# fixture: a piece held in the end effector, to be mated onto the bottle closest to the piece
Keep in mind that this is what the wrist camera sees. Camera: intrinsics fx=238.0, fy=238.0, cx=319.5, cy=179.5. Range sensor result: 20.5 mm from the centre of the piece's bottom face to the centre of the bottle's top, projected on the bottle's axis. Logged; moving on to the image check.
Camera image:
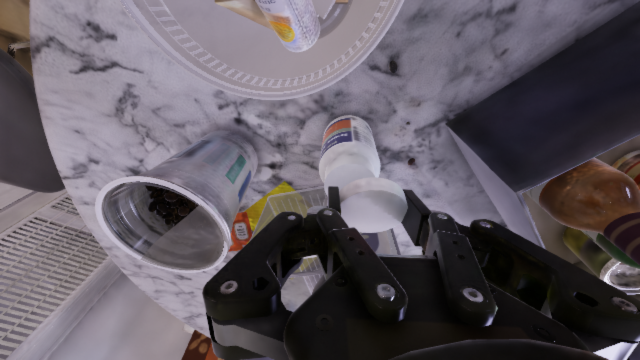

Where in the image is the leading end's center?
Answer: (369, 201)

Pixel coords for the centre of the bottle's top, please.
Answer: (350, 186)

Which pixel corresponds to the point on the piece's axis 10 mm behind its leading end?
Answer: (371, 213)

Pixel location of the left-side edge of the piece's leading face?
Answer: (335, 204)

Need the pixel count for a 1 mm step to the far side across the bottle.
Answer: 1.1

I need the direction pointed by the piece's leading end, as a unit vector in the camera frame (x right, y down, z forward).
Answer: [0.05, -0.71, 0.70]

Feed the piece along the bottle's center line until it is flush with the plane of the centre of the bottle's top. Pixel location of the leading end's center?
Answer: (366, 184)

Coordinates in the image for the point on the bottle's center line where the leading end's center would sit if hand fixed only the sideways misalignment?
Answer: (351, 203)

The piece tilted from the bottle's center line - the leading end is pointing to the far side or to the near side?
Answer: Near side

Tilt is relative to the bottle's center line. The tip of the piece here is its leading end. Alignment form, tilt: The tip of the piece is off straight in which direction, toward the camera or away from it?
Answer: The tip is off straight by 11.6° toward the camera.

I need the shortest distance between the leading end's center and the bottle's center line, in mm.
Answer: 13 mm
